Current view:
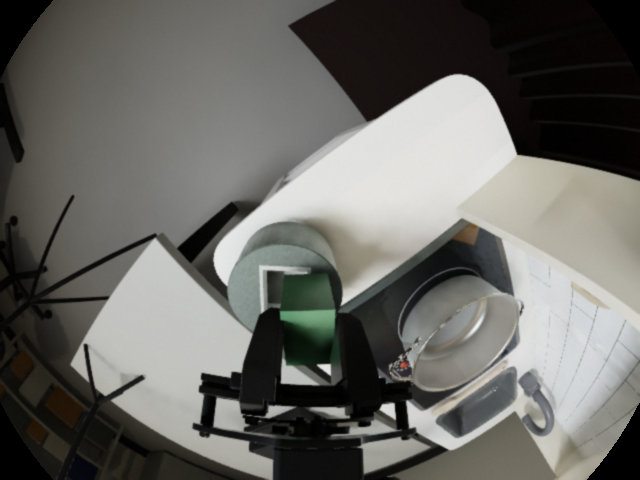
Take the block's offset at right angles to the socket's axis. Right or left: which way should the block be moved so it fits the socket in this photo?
left
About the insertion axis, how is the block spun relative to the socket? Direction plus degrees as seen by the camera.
CCW 4°
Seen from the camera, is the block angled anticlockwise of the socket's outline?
Yes
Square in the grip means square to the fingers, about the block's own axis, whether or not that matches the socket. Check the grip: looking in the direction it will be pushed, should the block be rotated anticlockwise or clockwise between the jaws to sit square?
It should be rotated clockwise between the jaws.
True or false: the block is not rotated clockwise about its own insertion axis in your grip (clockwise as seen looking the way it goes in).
True
